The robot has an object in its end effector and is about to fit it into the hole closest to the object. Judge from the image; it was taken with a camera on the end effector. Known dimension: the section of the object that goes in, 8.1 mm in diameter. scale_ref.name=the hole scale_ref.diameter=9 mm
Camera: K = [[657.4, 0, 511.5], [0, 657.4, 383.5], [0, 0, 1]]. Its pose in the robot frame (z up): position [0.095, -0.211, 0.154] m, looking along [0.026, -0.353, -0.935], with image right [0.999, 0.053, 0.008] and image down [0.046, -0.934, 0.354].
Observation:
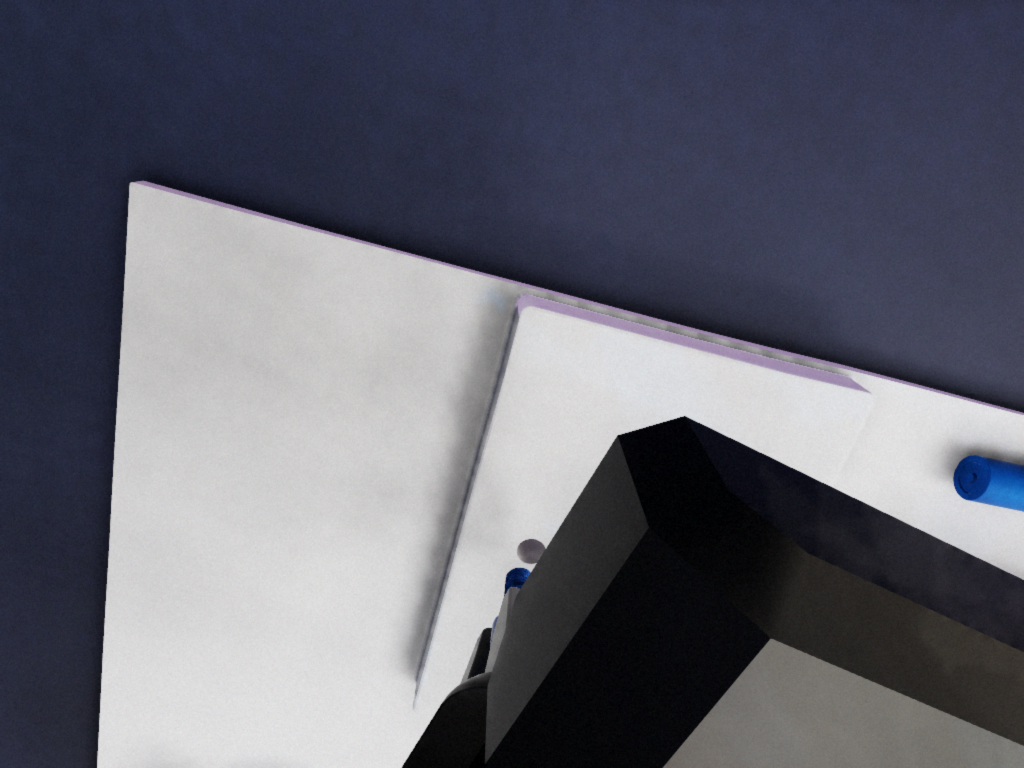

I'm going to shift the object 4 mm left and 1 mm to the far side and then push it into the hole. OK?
Not yet. That move goes the wrong way. Tilt the object's back end 4° right, pivoting on its leading end. Move the object 4 mm right and 1 mm to the far side. Then slide it straight in.

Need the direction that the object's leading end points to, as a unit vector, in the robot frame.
[0.07, 0.03, -1.00]

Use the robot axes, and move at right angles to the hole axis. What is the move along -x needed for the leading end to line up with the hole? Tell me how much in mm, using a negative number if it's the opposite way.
-4

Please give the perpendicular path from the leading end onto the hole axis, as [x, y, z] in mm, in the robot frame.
[4.0, -0.4, 0.0]
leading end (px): (519,577)
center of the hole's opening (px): (531,551)
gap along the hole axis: 14 mm
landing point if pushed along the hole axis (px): (518,550)
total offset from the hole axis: 4 mm
